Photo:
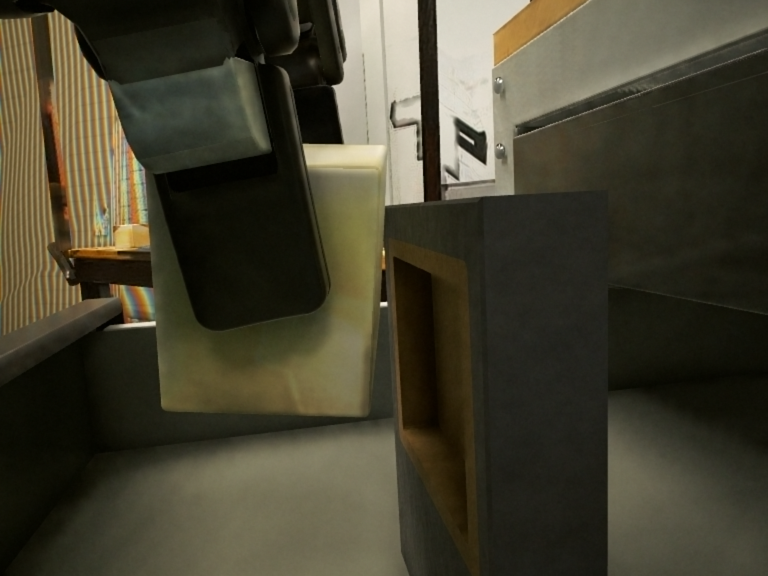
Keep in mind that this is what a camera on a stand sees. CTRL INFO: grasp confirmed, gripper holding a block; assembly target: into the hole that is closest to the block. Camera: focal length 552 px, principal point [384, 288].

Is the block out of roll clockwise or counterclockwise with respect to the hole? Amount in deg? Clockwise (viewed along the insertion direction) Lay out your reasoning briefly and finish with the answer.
Across its leading end, its midline runs from [375, 358] to [385, 151]
Matched to the hole, that would run from [375, 364] to [385, 151]
So it's rolled about 10° clockwise
=> 10° clockwise
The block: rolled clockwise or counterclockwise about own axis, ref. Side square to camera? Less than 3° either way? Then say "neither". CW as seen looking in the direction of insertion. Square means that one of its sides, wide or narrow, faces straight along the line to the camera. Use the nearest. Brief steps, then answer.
Across its leading end, its midline runs from [375, 358] to [385, 151]
Square to the camera, that would run from [374, 366] to [385, 153]
So it's rolled about 14° clockwise
=> clockwise
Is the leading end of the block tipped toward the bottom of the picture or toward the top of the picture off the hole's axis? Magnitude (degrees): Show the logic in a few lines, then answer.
Leading end at [380, 260]
10 mm back along its center line: [334, 258]
If it were straight, that would be at [334, 263]
The difference has a component of 6.6 px toward the top of the picture
At about 4.64 px/mm, that's 6.6 / 4.64 = 1.4 mm
Its back end leans asin(1.4 / 10) = 8° that way, so its leading end points toward the bottom of the picture
=> 8° down
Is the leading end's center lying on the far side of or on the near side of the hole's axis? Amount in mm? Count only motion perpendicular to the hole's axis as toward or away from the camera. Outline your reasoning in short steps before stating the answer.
Leading end at [380, 260], hole at [423, 373]
Gap along the axis ≈ 8.6 mm
Pushed straight in, it lands at [418, 257]
Its miss has a component of 6.2 px to the near side
Scale that way ≈ 1.04 px/mm
Offset = 6.2 / 1.04 = 6.0 mm
=> 6.0 mm to the near side
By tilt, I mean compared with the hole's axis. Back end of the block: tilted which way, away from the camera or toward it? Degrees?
Away from the camera, 10°
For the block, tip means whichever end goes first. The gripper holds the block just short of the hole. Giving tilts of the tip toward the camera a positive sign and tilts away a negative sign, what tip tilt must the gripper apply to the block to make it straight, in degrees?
-10°
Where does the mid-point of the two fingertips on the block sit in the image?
[307, 284]
